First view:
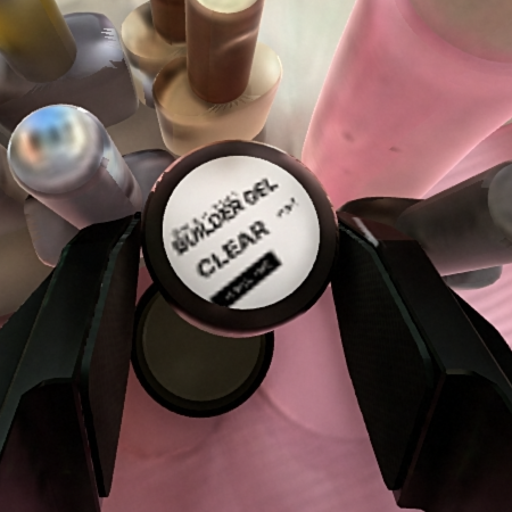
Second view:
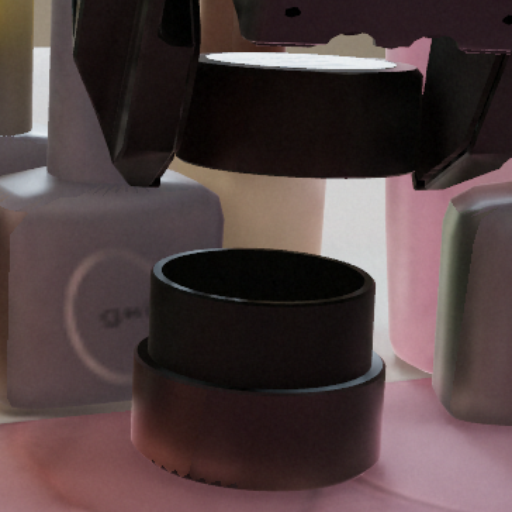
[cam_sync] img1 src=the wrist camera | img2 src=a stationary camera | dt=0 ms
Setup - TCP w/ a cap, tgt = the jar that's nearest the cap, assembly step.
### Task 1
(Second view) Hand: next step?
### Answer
Tilt the cap's tail end 5° nearer to the camera, pivoting on its leading end. Move the cap 4 mm to the left and 21 mm nearer to the camera. Then guide it straight on.
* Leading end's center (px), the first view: (235, 246)
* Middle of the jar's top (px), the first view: (201, 339)
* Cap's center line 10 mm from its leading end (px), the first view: (239, 235)
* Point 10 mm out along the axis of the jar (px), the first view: (201, 343)
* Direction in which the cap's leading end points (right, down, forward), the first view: [-0.05, 0.33, 0.94]
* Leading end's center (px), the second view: (296, 163)
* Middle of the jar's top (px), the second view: (263, 273)
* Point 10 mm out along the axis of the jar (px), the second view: (266, 206)
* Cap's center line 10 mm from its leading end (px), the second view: (300, 97)
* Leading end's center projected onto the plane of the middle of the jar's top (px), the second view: (291, 241)
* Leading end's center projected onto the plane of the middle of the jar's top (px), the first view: (232, 253)
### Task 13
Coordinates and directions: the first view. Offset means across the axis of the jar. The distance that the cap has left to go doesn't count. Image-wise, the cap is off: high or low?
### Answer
High
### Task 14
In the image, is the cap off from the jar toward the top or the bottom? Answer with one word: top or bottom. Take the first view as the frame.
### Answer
top
